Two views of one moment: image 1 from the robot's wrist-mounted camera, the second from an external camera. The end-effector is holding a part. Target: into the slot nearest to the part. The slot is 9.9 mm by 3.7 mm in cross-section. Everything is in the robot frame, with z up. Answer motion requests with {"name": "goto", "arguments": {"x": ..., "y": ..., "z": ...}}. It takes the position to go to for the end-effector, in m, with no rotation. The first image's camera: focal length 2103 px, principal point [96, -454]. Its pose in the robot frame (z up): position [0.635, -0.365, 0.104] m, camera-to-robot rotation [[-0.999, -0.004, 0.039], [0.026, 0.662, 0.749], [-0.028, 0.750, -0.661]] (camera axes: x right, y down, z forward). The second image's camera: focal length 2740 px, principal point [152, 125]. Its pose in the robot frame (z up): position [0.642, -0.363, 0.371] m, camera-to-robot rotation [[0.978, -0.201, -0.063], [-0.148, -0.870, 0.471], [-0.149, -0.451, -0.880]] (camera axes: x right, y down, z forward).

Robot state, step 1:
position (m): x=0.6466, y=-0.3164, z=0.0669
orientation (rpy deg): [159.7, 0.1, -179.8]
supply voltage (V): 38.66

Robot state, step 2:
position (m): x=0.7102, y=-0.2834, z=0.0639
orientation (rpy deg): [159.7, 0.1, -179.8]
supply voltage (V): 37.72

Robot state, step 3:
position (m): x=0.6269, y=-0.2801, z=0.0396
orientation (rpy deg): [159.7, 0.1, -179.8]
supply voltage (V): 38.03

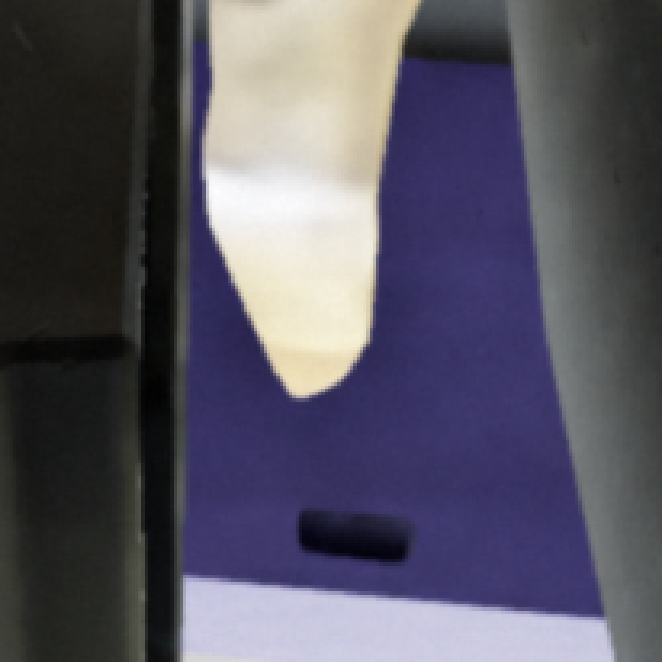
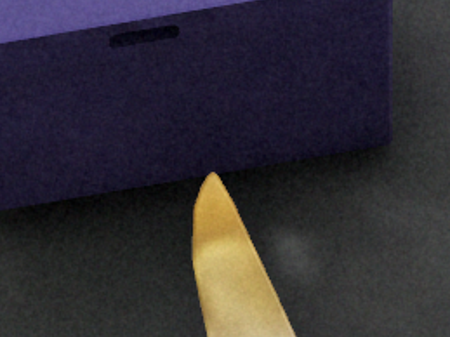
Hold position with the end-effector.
{"name": "goto", "arguments": {"x": 0.6269, "y": -0.2801, "z": 0.0396}}

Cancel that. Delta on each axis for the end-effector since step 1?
x=-0.0197, y=0.0363, z=-0.0273

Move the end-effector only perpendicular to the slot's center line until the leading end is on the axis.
{"name": "goto", "arguments": {"x": 0.6216, "y": -0.2801, "z": 0.0441}}

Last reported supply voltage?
38.03 V
